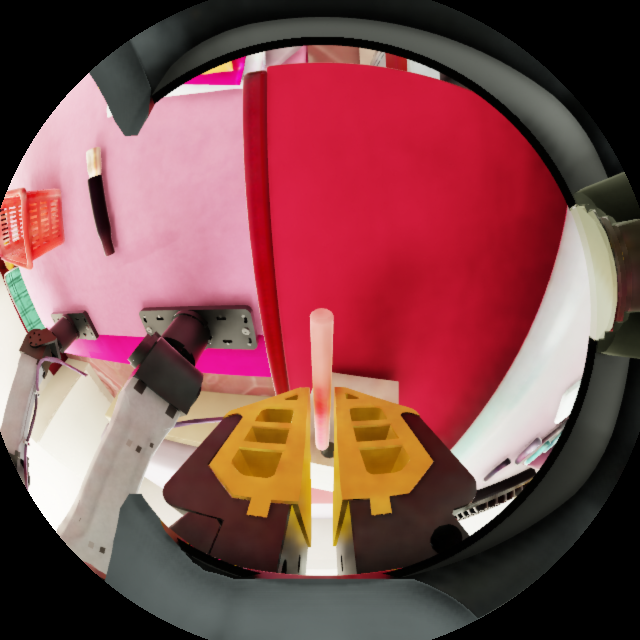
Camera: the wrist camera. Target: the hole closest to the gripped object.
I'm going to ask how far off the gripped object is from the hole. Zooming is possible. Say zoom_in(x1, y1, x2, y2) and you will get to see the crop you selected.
zoom_in(260, 400, 360, 500)
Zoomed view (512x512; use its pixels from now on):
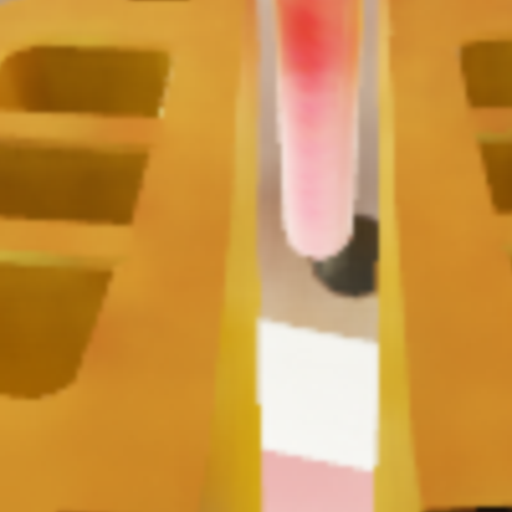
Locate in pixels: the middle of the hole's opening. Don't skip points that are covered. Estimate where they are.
[353, 255]
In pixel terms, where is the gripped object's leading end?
[319, 228]
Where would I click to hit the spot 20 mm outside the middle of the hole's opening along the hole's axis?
[358, 172]
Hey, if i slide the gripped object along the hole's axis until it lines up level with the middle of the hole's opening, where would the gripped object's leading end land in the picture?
[318, 249]
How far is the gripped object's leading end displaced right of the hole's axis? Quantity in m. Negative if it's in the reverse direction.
-0.004
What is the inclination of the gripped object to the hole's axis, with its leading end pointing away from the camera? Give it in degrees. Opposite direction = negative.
-1.2
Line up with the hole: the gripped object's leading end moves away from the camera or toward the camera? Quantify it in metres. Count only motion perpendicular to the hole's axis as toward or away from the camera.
toward, 0.001 m
